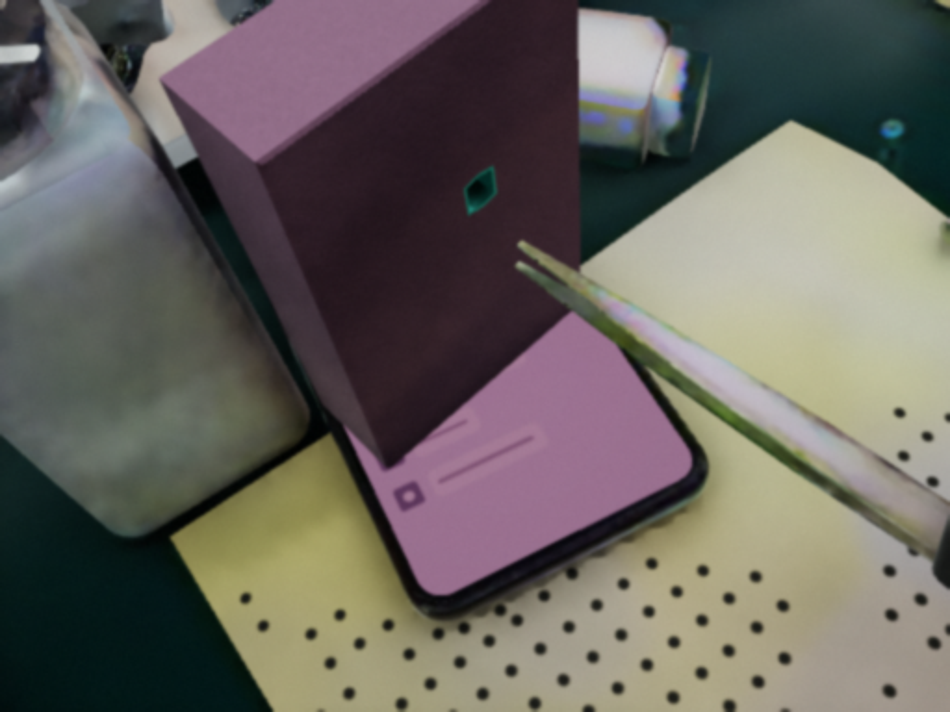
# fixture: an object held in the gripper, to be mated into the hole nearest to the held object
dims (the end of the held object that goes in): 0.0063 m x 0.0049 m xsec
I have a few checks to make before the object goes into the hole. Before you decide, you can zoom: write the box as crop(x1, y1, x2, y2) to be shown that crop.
crop(410, 130, 680, 400)
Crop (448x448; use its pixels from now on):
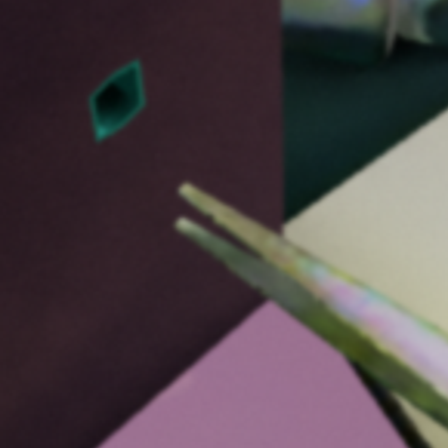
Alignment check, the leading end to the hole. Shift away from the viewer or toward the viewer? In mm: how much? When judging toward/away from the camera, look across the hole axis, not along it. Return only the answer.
3.9 mm toward
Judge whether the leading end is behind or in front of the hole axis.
behind
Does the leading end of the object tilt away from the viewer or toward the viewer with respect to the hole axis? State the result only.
toward
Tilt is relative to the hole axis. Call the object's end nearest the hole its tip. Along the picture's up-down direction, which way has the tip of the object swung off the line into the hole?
Downward
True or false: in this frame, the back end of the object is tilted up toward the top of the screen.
True
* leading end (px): (179, 204)
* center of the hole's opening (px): (117, 101)
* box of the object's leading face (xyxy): [173, 181, 186, 227]
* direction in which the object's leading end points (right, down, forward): [-0.74, -0.54, 0.39]
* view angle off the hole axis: 59 degrees
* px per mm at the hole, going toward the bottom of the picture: 8.8
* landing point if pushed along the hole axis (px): (105, 146)
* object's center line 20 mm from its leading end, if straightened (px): (309, 306)
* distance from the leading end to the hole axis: 6.3 mm
